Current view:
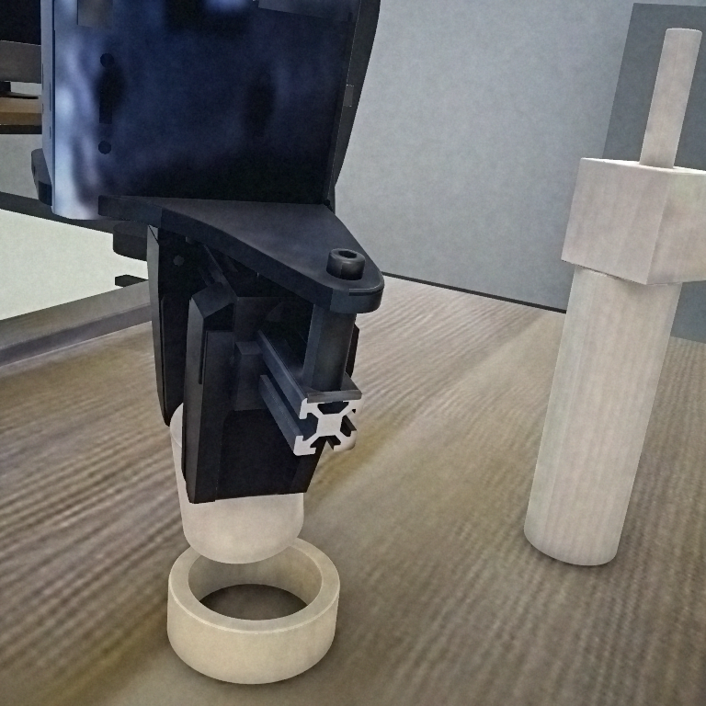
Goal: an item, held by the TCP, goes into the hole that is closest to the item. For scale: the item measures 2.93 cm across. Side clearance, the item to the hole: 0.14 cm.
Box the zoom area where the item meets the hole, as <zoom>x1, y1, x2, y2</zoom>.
<zoom>150, 406, 450, 706</zoom>
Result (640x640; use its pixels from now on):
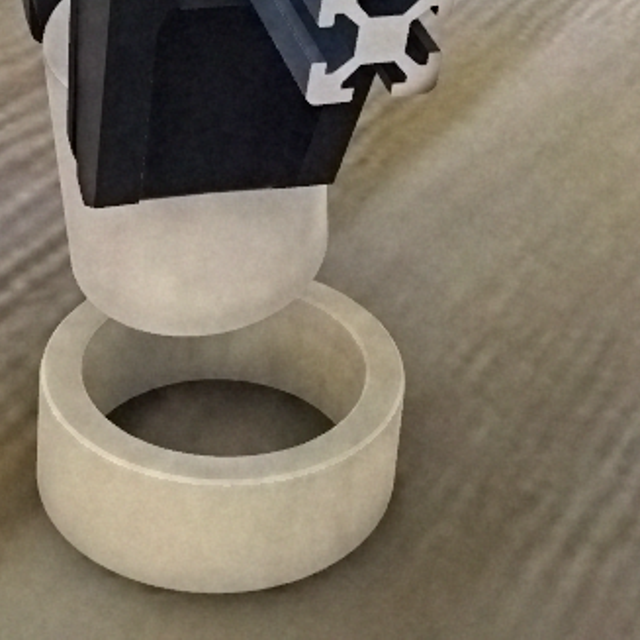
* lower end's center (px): (200, 241)
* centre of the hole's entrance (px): (225, 359)
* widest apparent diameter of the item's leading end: 258 px
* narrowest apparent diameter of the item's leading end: 178 px
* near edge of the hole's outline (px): (220, 453)
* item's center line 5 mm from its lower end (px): (198, 208)
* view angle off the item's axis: 47°
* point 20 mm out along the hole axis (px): (236, 207)
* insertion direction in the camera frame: [-0.10, 0.94, 0.32]
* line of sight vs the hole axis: 55°
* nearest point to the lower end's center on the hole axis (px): (233, 260)
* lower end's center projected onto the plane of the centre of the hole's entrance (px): (194, 339)
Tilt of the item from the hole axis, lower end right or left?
right
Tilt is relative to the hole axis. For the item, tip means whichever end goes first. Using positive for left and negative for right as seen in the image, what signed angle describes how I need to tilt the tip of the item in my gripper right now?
6°
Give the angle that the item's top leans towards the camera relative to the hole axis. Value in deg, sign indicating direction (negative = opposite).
12
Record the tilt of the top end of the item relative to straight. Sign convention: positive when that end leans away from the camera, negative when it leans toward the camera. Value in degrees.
-12°
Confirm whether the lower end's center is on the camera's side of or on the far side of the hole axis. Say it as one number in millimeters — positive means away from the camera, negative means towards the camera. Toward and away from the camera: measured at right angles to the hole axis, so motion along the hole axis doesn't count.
3.8
